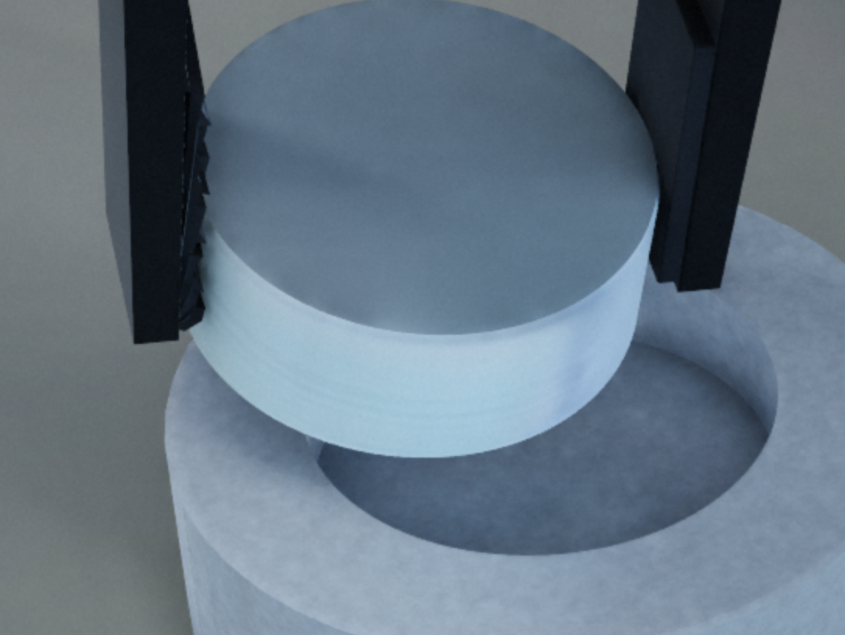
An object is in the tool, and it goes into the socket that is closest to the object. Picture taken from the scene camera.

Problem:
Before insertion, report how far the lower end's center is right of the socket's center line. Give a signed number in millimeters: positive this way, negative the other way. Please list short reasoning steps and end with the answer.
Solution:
Lower end at (408, 281), socket at (539, 395)
Gap along the axis ≈ 13.5 mm
Pushed straight in, it lands at (414, 351)
Its miss has a component of 121.6 px left
Scale that way ≈ 6.64 px/mm
Offset = 121.6 / 6.64 = 18.3 mm
Answer: -18.3

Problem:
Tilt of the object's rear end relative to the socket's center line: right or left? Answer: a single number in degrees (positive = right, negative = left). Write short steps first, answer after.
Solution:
Lower end at (408, 281)
20 mm back along its center line: (419, 188)
If it were straight, that would be at (398, 173)
The difference has a component of 19.4 px right
At about 6.86 px/mm, that's 19.4 / 6.86 = 2.8 mm
Its rear end leans asin(2.8 / 20) = 8° that way, so its lower end points left
Answer: 8

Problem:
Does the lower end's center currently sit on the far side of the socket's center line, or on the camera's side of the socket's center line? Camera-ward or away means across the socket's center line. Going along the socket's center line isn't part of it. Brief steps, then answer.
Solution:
Lower end at (408, 281), socket at (539, 395)
Gap along the axis ≈ 13.5 mm
Pushed straight in, it lands at (414, 351)
Its miss has a component of 53.1 px away from the camera
Scale that way ≈ 4.2 px/mm
Offset = 53.1 / 4.2 = 12.6 mm
Answer: far side

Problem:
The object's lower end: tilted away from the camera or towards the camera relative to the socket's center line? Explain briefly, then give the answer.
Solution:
Lower end at (408, 281)
20 mm back along its center line: (419, 188)
If it were straight, that would be at (398, 173)
The difference has a component of 14.3 px towards the camera
At about 4.04 px/mm, that's 14.3 / 4.04 = 3.5 mm
Its rear end leans asin(3.5 / 20) = 10° that way, so its lower end points away from the camera
Answer: away

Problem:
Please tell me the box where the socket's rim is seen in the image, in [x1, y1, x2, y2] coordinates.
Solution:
[303, 251, 778, 555]

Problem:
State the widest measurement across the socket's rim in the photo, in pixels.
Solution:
475 px

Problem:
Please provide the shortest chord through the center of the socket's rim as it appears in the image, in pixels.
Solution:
302 px

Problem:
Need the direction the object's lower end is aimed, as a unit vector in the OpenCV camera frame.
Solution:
[-0.09, 0.65, 0.75]

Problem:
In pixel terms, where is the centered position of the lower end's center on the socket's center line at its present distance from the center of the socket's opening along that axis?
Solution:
(535, 324)

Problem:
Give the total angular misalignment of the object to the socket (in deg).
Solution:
13 degrees
